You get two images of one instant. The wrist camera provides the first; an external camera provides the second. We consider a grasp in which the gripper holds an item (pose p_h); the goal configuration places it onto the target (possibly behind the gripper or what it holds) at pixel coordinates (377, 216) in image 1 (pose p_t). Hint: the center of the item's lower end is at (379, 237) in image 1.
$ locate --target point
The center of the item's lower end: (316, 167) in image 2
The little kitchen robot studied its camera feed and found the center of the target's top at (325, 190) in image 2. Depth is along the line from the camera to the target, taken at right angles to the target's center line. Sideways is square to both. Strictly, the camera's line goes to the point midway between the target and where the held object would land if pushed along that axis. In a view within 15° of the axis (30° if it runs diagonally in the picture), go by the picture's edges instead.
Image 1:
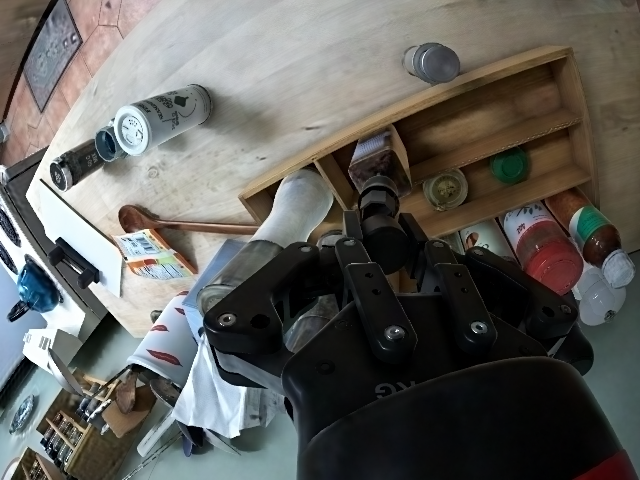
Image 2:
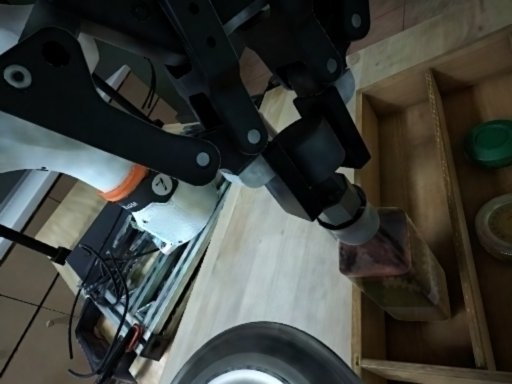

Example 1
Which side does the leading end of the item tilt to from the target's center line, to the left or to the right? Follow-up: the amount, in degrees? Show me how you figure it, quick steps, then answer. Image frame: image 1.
Leading end at (379, 237)
10 mm back along its center line: (382, 245)
If it were straight, that would be at (378, 248)
The difference has a component of 4.0 px to the right
At about 1.92 px/mm, that's 4.0 / 1.92 = 2.1 mm
Its tail end leans asin(2.1 / 10) = 12° that way, so its leading end points to the left
Answer: 12° left
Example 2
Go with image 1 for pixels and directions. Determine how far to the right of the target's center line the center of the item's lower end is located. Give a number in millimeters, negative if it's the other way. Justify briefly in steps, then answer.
Leading end at (379, 237), target at (377, 216)
Gap along the axis ≈ 16.4 mm
Pushed straight on, it lands at (380, 222)
Its miss has a component of 3.6 px to the right
Scale that way ≈ 1.69 px/mm
Offset = 3.6 / 1.69 = 2.1 mm
Answer: +2.1
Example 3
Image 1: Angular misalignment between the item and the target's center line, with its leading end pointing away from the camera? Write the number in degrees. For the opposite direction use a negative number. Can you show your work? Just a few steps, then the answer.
Leading end at (379, 237)
10 mm back along its center line: (382, 245)
If it were straight, that would be at (378, 248)
The difference has a component of 2.8 px nearer to the camera
At about 1.56 px/mm, that's 2.8 / 1.56 = 1.8 mm
Its tail end leans asin(1.8 / 10) = 10° that way, so its leading end points further from the camera
Answer: +10
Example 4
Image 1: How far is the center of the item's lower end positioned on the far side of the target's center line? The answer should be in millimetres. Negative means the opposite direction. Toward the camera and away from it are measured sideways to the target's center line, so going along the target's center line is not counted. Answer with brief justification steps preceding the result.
Image 1: leading end at (379, 237), target at (377, 216)
Image 2: leading end at (316, 167), target at (325, 190)
Let g be the gap along the axis, d the offset away from image 1's camera, and s the offset to the right in image 1
s ≈ 2.2 mm
In image 1 it looks 11.3 mm out along the axis: 0.51 g + 0.86 d - 0.01 s = 11.3
In image 2 it looks 10.0 mm out along the axis: 0.71 g - 0.64 d + 0.3 s = 10.0
Solving: g = 16.3 mm, d = 3.5 mm
Answer: +3.5
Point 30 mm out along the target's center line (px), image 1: (374, 246)
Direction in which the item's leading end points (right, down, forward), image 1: [0.00, -0.42, 0.91]
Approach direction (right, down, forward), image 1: [0.21, -0.57, 0.79]
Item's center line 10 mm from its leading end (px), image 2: (303, 149)
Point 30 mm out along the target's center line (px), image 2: (290, 151)
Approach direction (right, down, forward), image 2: [0.61, 0.53, 0.59]
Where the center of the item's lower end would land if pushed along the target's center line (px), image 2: (333, 188)
